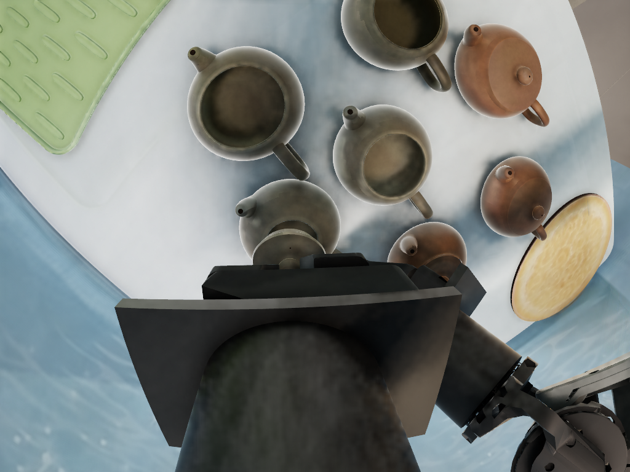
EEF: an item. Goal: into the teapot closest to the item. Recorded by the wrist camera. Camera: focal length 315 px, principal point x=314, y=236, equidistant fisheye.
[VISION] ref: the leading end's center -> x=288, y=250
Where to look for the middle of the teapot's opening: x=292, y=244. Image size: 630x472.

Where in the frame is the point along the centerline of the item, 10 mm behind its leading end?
x=289, y=262

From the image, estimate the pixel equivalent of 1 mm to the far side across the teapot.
1.2

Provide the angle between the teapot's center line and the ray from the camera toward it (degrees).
31

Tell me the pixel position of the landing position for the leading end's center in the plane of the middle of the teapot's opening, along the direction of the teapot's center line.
x=286, y=225

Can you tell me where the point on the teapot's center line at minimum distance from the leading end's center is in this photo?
x=294, y=271

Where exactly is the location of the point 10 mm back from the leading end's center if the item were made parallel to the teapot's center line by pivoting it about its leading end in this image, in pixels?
x=289, y=259

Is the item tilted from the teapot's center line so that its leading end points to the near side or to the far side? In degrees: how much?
10° to the near side

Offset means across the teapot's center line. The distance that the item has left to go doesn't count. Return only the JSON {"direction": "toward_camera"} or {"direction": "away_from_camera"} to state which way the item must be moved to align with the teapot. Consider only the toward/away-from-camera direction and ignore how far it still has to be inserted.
{"direction": "away_from_camera"}

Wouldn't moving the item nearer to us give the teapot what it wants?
No

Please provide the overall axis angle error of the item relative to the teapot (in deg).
10
